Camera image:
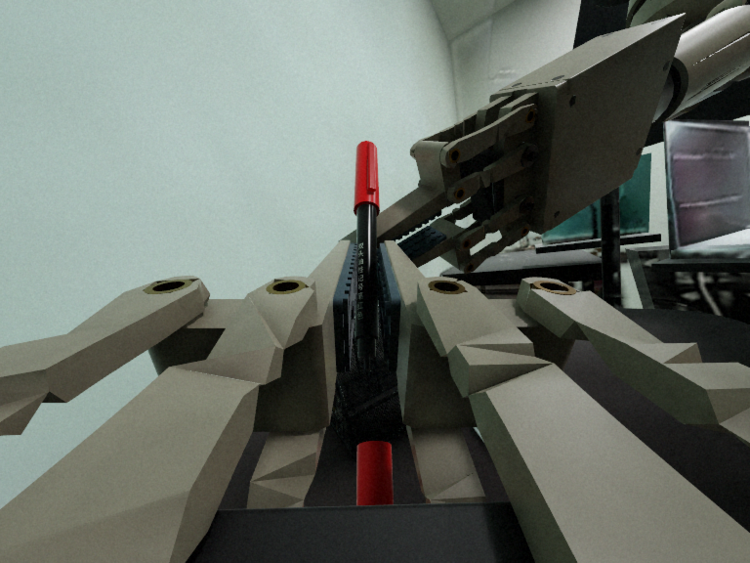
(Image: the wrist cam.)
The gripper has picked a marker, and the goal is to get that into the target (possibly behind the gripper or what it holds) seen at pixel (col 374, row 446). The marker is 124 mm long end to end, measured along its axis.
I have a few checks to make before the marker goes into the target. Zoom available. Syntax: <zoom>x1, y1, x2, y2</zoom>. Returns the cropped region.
<zoom>220, 230, 460, 470</zoom>
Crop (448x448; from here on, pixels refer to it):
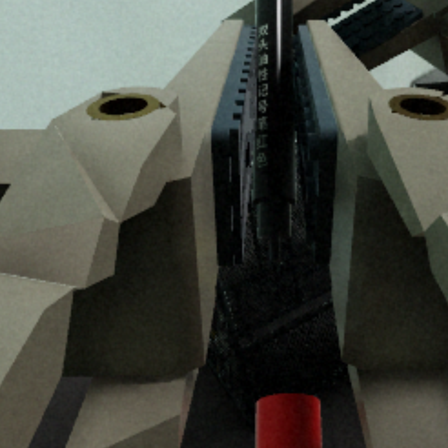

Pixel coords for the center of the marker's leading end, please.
(274, 262)

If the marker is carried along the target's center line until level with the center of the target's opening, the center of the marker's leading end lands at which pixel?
(273, 407)

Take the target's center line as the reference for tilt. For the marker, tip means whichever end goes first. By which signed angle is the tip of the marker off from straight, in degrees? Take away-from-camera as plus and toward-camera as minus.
+22°

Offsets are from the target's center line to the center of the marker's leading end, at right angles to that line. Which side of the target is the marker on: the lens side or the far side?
the far side

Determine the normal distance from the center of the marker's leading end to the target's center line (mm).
3 mm
